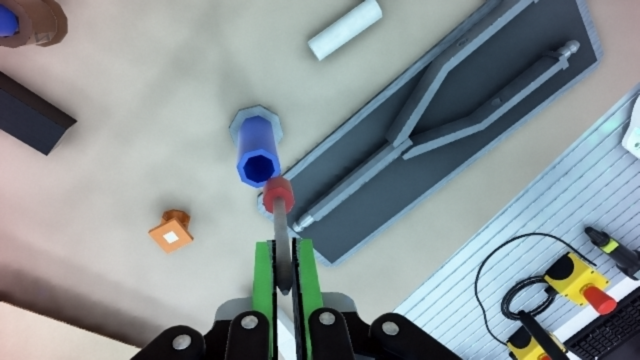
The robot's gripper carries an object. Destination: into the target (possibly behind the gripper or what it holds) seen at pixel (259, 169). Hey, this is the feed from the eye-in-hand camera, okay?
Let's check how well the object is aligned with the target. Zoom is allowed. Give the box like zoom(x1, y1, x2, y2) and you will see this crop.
zoom(200, 130, 350, 280)
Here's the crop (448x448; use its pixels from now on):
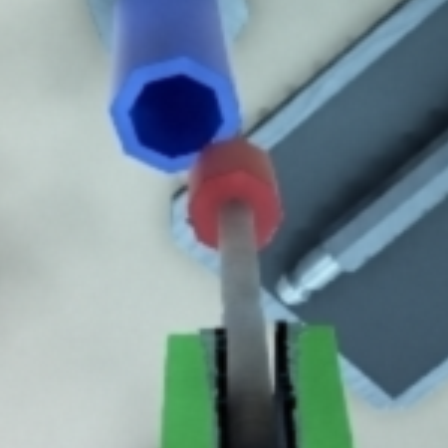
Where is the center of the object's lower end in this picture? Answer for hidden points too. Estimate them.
(232, 177)
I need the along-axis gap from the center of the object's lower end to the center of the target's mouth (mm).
31.9 mm
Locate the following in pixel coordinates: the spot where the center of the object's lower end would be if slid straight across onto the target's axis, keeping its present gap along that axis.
(180, 180)
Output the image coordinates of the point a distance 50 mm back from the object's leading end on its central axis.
(239, 277)
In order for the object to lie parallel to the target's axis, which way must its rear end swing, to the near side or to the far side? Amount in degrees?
far side, 8°
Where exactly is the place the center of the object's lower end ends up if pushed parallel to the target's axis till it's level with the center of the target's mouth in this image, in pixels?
(222, 114)
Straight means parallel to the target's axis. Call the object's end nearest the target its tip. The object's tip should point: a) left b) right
a
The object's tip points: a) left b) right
b
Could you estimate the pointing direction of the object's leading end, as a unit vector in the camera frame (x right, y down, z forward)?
[-0.13, -0.33, 0.93]
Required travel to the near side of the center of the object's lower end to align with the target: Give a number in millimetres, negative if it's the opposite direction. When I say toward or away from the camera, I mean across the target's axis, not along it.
+0.7
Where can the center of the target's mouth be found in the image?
(176, 116)
